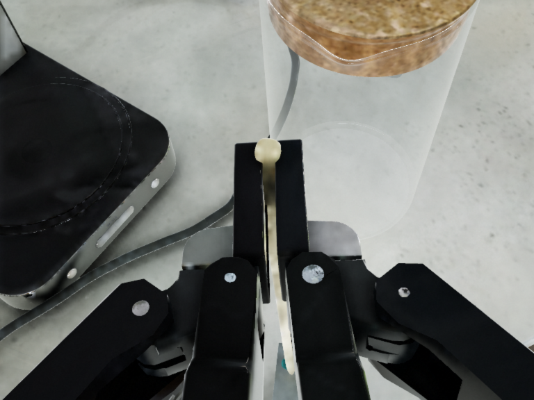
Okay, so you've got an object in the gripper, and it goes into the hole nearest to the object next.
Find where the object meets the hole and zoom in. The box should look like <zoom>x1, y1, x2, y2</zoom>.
<zoom>250, 300, 350, 400</zoom>
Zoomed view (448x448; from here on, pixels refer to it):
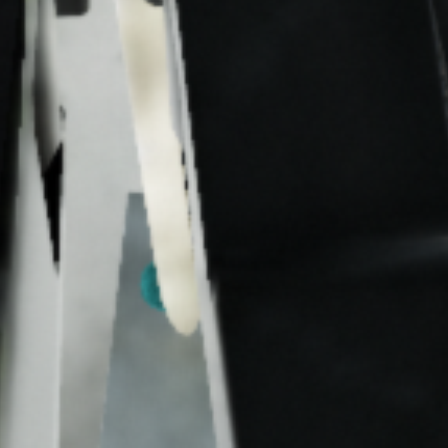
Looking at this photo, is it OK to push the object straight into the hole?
No. Move the object 2.3 mm left and 6.1 mm up in the image. Then push it straight in.
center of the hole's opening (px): [167, 284]
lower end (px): [186, 326]
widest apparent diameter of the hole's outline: 50 px
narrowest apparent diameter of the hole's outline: 49 px
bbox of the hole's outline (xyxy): [142, 260, 192, 309]
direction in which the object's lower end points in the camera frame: [0.06, 0.50, 0.86]
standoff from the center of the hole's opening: 3.0 mm
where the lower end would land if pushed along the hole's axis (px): [186, 332]
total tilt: 1°
